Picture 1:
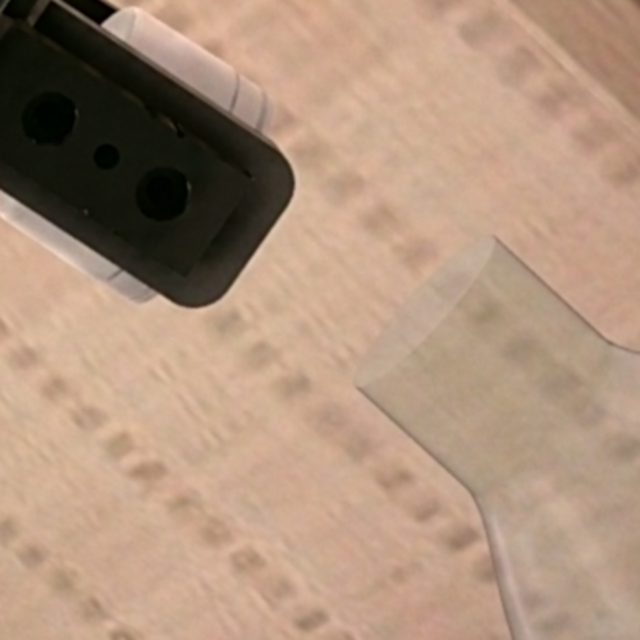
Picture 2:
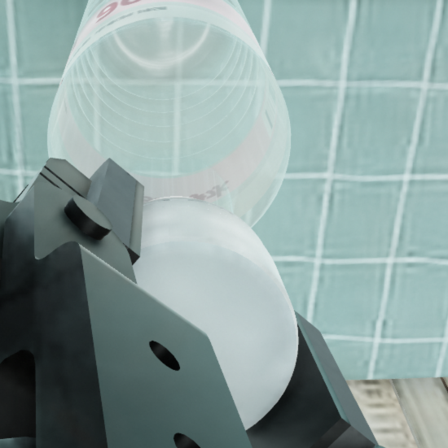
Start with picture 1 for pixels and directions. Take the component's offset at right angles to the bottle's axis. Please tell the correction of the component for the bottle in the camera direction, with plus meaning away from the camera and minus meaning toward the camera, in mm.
+7.2 mm
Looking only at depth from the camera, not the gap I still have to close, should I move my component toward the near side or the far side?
Toward the far side.
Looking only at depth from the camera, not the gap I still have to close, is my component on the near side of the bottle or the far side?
It's on the near side.
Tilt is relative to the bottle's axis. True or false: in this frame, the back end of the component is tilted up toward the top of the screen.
False
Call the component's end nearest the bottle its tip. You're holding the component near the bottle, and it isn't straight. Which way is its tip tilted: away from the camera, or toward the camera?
away
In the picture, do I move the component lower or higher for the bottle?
Move it higher in the picture.
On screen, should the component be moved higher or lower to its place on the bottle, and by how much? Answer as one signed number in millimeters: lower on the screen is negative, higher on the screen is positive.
+8.5 mm
